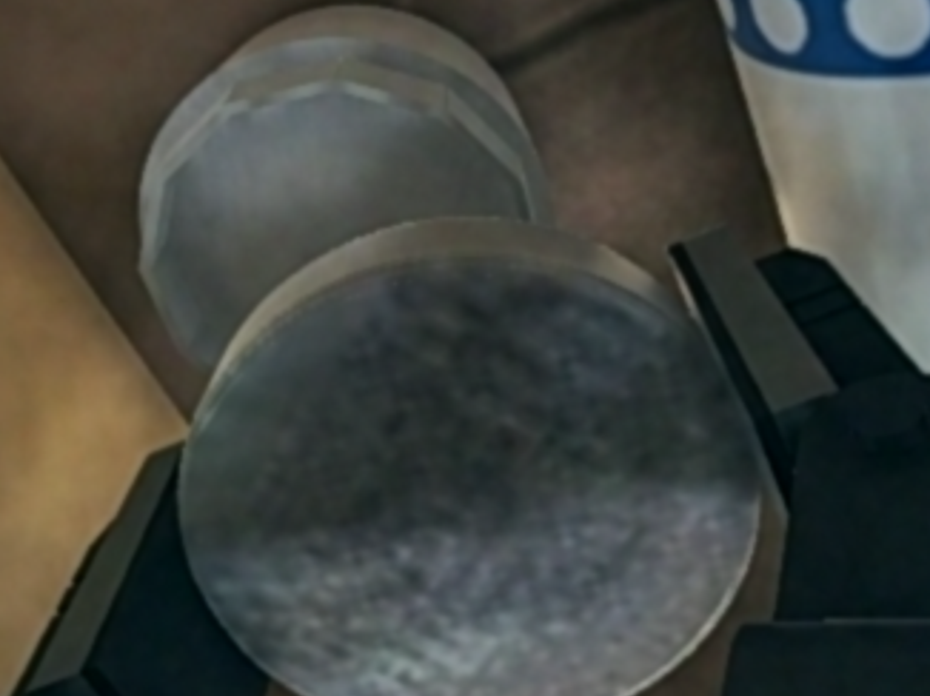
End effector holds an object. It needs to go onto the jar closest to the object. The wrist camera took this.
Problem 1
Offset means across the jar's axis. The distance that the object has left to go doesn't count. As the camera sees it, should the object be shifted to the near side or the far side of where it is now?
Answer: the near side

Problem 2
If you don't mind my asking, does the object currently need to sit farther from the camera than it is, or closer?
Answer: closer

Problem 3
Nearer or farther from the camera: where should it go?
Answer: nearer

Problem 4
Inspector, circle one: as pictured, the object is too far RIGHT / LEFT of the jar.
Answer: Right

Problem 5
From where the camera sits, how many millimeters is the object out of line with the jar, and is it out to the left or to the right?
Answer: 16.4 mm, to the right

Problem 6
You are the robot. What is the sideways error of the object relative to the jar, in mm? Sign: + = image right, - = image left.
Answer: +16.4 mm

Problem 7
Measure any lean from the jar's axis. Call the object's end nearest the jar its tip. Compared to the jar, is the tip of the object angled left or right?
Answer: Right.

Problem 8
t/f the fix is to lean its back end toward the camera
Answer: false

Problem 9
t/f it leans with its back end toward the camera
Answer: true

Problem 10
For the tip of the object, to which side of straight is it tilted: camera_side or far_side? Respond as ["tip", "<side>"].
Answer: ["tip", "far_side"]
